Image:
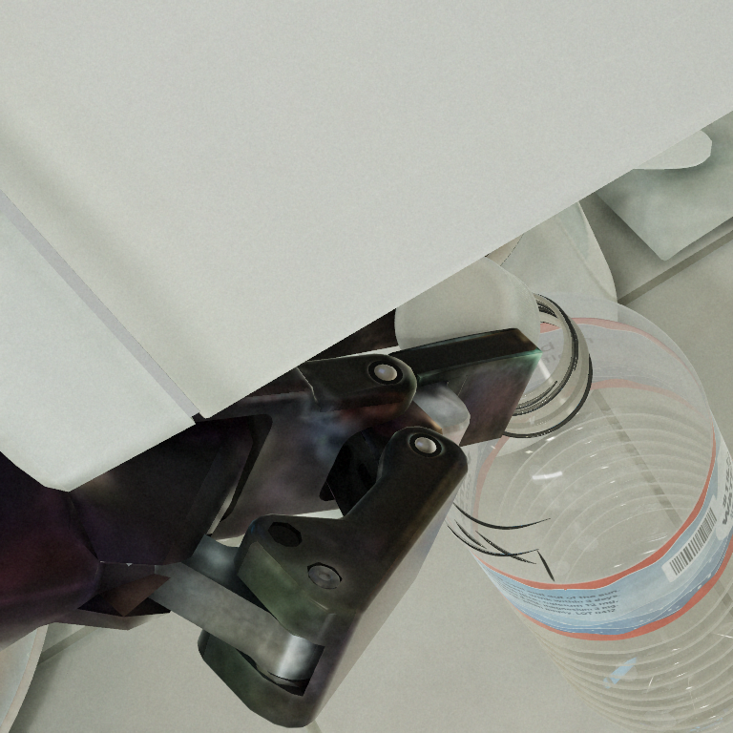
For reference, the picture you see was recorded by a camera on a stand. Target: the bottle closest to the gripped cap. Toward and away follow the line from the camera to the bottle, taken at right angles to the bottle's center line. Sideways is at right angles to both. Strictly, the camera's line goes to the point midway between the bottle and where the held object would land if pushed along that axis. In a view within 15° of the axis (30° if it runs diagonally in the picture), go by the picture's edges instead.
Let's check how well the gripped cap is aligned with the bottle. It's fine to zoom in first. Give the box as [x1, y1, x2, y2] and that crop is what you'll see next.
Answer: [320, 210, 590, 480]
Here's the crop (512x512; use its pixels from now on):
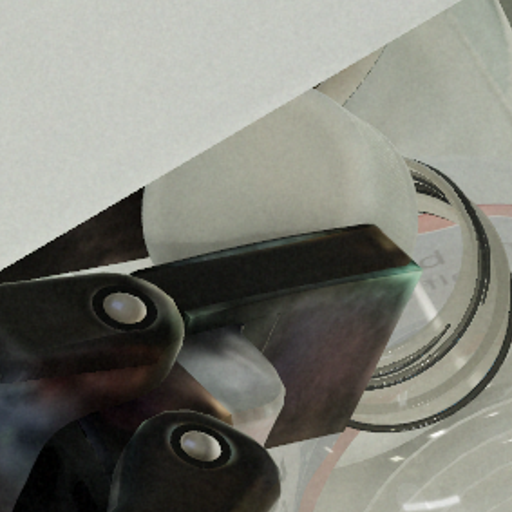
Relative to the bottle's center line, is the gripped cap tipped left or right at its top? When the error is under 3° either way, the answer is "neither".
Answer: left
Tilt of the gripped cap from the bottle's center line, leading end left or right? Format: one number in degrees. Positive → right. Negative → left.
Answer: +11
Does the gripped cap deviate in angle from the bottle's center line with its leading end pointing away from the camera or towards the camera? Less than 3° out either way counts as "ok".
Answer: ok
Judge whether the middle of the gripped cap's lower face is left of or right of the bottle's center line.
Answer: left
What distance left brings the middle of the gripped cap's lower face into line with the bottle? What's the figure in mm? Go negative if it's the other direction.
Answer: -3.8
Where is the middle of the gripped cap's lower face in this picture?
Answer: (301, 231)
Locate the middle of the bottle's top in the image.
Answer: (359, 255)
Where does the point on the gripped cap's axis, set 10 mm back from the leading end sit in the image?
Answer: (263, 204)
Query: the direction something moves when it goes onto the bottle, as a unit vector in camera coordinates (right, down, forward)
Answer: [0.27, 0.38, 0.88]
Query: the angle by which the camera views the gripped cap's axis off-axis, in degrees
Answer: 29°
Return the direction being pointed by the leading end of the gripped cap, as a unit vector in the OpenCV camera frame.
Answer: [0.42, 0.27, 0.87]
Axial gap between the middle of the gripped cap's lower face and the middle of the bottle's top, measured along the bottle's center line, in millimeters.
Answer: 11.1 mm
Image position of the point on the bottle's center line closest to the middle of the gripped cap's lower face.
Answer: (334, 213)
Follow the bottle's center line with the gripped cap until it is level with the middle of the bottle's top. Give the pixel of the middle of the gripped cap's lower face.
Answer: (327, 273)
